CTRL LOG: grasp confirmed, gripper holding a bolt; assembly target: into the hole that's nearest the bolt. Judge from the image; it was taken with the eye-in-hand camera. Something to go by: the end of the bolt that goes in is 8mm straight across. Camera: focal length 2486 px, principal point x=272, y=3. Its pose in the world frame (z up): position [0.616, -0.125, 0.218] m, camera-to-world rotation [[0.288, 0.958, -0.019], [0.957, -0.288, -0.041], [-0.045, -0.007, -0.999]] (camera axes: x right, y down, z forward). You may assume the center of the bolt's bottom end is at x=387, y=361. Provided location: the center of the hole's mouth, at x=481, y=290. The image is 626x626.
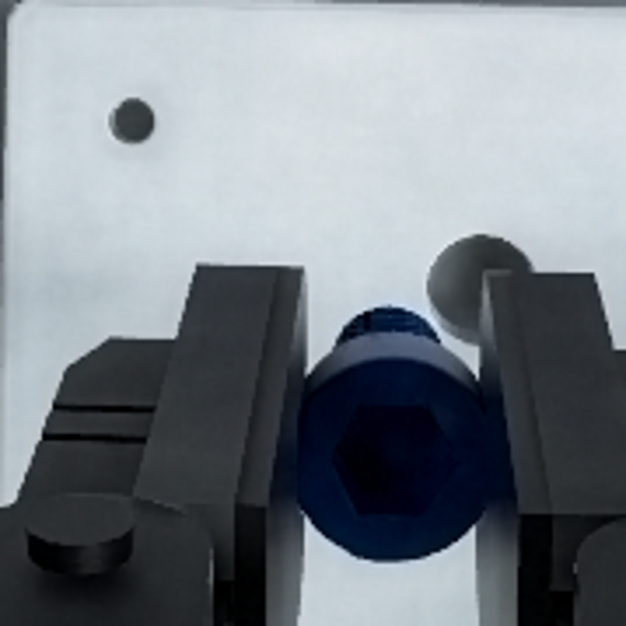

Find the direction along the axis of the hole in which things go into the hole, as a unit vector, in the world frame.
[0.00, 0.00, -1.00]
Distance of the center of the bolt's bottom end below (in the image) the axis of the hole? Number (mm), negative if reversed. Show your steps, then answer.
Leading end at x=387, y=361, hole at x=481, y=290
Gap along the axis ≈ 26.6 mm
Pushed straight in, it lands at x=387, y=317
Its miss has a component of 27.5 px toward the bottom of the picture
Scale that way ≈ 12.25 px/mm
Offset = 27.5 / 12.25 = 2.2 mm
Final answer: +2.2
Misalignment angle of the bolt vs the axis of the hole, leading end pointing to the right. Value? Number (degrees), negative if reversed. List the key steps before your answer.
Leading end at x=387, y=361
20 mm back along its center line: x=391, y=428
If it were straight, that would be at x=388, y=405
The difference has a component of 2.9 px to the right
At about 15.88 px/mm, that's 2.9 / 15.88 = 0.2 mm
Its back end leans asin(0.2 / 20) = 1° that way, so its leading end points to the left
Final answer: -1
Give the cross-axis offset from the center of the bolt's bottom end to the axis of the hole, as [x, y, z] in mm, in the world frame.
[0.1, 8.0, 0.0]
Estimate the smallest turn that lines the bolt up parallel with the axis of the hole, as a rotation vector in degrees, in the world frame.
[-1, -4, 0]
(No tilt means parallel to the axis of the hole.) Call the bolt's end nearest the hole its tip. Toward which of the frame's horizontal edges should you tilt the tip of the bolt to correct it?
Toward the bottom edge
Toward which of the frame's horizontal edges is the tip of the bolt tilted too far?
Toward the top edge
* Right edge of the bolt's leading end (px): x=445, y=362
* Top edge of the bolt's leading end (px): x=387, y=304
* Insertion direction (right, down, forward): [0.04, 0.01, 1.00]
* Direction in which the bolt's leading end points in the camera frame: [0.04, -0.07, 1.00]
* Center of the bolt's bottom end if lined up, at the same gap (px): x=496, y=330
